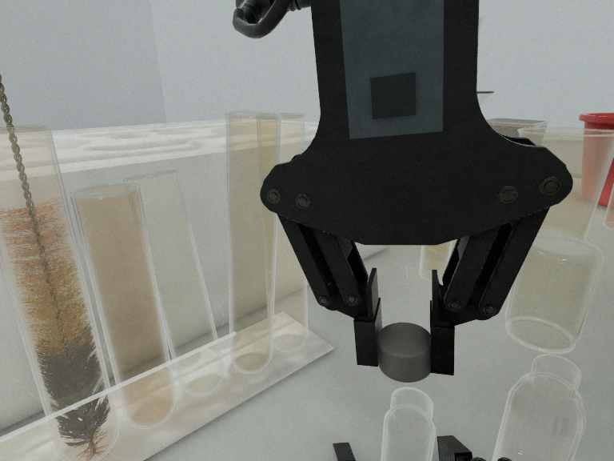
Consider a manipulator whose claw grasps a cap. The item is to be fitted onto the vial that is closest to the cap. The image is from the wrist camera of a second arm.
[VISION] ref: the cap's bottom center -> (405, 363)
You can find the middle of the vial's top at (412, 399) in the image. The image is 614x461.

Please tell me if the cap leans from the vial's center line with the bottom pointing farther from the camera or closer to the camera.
farther
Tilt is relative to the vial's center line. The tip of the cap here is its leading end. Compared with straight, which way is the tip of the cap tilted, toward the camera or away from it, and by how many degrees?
Away from the camera, 3°
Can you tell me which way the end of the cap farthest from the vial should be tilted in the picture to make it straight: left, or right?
Right
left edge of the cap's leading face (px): (378, 360)
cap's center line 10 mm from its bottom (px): (404, 342)
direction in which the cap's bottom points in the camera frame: [0.12, 0.92, 0.36]
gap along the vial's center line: 15.7 mm
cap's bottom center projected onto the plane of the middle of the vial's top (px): (402, 395)
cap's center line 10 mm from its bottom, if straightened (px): (407, 342)
